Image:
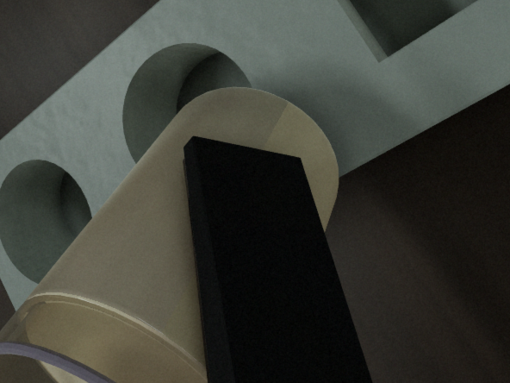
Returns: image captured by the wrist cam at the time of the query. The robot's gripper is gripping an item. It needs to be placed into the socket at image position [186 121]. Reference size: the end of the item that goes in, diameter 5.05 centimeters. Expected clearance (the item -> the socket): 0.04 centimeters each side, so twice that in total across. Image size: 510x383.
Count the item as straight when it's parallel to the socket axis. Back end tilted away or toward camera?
away
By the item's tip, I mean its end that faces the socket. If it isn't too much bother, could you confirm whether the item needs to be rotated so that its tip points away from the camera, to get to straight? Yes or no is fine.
Yes
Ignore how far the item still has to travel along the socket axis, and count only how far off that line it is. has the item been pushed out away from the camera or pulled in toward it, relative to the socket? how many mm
pulled in toward the camera, 24.8 mm
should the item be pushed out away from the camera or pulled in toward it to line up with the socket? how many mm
pushed out away from the camera, 24.8 mm
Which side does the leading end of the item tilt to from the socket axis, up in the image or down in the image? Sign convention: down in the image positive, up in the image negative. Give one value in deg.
-28
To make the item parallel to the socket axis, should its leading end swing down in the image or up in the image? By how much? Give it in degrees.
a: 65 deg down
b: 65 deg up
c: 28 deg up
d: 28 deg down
d
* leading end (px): [253, 158]
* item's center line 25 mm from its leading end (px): [220, 217]
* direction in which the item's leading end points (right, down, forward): [0.43, -0.57, 0.70]
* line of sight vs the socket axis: 28 deg
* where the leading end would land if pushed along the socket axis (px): [266, 153]
